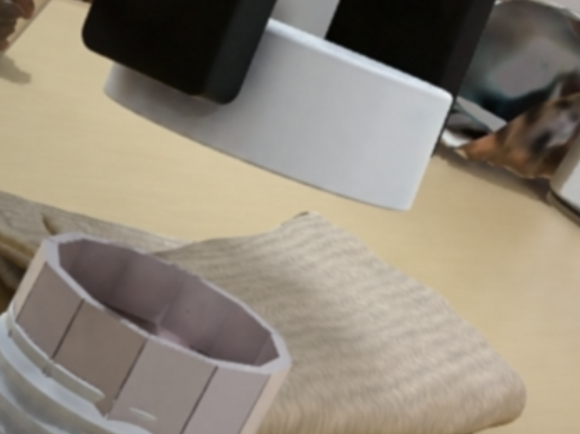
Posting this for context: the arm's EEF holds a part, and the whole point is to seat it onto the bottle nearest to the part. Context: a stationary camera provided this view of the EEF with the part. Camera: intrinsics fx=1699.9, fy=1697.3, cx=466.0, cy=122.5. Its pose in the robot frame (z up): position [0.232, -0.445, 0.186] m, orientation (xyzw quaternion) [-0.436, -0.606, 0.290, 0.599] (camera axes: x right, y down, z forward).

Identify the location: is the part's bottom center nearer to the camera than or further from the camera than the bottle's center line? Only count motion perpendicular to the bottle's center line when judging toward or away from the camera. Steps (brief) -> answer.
Bottom at [257, 150], bottle at [169, 299]
Gap along the axis ≈ 25.2 mm
Pushed straight on, it lands at [173, 309]
Its miss has a component of 7.3 px nearer to the camera
Scale that way ≈ 2.08 px/mm
Offset = 7.3 / 2.08 = 3.5 mm
=> nearer

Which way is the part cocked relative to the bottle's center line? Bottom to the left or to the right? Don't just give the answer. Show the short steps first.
Bottom at [257, 150]
10 mm back along its center line: [285, 81]
If it were straight, that would be at [291, 85]
The difference has a component of 7.6 px to the left
At about 7.45 px/mm, that's 7.6 / 7.45 = 1.0 mm
Its top leans asin(1.0 / 10) = 6° that way, so its bottom points to the right
=> right

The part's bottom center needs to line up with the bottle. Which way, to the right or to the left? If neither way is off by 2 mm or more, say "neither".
neither

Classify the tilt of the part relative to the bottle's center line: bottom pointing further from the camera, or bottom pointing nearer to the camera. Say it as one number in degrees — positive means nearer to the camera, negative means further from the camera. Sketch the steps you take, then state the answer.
If it were straight, the part would be seen about 79° from end-on
It's seen about 85° from end-on
Its top leans 85 - 79 = 6° further from the camera, so its bottom points nearer to the camera
=> +6

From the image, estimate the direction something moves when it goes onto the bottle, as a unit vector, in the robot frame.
[0.00, 0.00, -1.00]

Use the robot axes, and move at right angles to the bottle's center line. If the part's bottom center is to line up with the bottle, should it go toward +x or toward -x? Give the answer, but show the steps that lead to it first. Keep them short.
Move to the right ≈ -1.1 mm, along [0.07, 1.00, 0.00]
Move further from the camera ≈ 3.5 mm, along [-1.00, 0.07, 0.00]
x: -1.1 × 0.07 + 3.5 × -1.0 = -3.6 mm
=> -x

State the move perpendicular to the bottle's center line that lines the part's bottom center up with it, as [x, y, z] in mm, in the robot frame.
[-3.6, -0.9, 0.0]

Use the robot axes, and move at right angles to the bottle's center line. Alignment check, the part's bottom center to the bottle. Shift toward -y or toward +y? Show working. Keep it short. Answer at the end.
Move to the right ≈ -1.1 mm, along [0.07, 1.00, 0.00]
Move further from the camera ≈ 3.5 mm, along [-1.00, 0.07, 0.00]
y: -1.1 × 1.0 + 3.5 × 0.07 = -0.9 mm
=> -y

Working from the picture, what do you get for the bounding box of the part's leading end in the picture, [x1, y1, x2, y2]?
[101, 89, 409, 212]

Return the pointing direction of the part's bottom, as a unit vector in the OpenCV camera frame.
[-0.37, 0.93, 0.03]

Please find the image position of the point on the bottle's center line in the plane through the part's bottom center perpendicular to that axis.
[252, 142]
